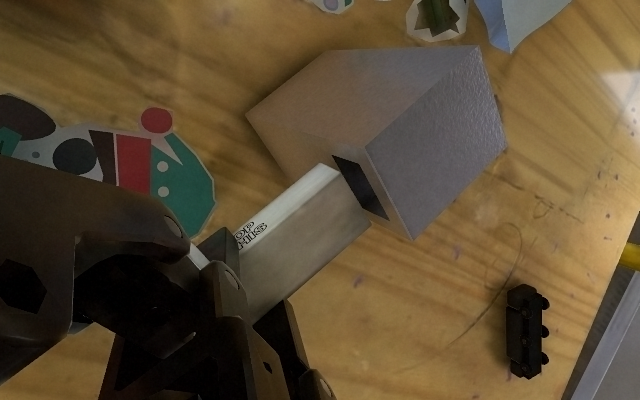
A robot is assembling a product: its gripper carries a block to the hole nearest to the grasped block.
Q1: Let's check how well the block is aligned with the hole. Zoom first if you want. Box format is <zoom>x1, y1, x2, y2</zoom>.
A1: <zoom>230, 70, 470, 310</zoom>
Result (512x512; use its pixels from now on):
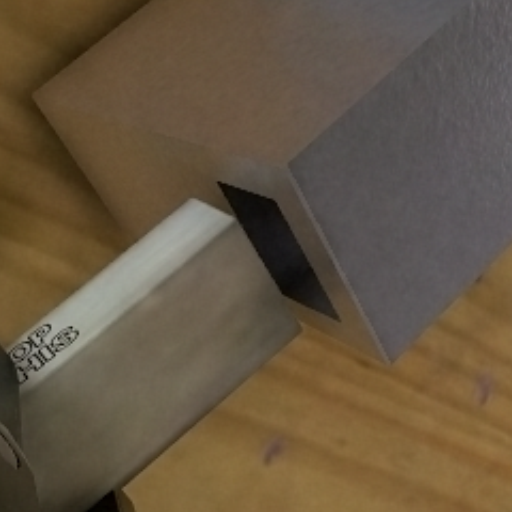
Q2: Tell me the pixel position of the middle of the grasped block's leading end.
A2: (249, 263)
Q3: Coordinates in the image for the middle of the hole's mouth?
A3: (279, 251)
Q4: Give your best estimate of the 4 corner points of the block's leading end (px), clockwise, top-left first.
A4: (192, 195), (236, 217), (305, 331), (259, 301)
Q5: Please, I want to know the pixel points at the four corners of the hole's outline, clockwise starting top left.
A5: (215, 179), (275, 199), (342, 323), (282, 295)
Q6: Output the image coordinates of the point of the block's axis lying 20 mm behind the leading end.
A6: (154, 342)
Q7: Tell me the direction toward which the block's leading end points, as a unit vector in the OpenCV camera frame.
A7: [0.76, -0.63, 0.18]
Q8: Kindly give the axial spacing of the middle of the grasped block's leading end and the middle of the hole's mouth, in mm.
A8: 3.1
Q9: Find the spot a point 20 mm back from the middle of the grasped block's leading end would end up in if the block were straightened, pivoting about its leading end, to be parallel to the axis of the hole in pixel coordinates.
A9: (159, 345)
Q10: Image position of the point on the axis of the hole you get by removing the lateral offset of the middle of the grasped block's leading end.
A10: (265, 264)
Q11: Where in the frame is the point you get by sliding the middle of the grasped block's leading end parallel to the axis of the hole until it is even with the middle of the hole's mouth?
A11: (262, 251)
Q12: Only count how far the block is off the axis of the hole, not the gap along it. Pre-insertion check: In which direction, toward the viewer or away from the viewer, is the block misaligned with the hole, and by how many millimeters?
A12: Away from the viewer, 5.8 mm
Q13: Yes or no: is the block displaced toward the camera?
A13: No
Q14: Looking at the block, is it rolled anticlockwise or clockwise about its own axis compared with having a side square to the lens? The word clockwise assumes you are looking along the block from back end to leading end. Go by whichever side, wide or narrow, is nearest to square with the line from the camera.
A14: Clockwise
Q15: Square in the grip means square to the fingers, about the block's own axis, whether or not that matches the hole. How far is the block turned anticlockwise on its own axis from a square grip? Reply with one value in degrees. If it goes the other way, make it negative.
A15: -11
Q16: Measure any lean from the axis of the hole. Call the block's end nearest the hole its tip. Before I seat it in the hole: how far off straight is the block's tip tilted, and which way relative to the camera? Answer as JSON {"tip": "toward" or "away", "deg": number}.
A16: {"tip": "toward", "deg": 4}
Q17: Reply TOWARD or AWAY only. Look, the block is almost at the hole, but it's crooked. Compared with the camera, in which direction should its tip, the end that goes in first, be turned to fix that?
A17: AWAY
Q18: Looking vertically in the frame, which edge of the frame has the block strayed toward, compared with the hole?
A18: The top edge
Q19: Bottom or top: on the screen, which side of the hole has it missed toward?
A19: top
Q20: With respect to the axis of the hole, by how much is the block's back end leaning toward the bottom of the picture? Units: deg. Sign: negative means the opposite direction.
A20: -2
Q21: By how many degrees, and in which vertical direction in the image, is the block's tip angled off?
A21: 2° down
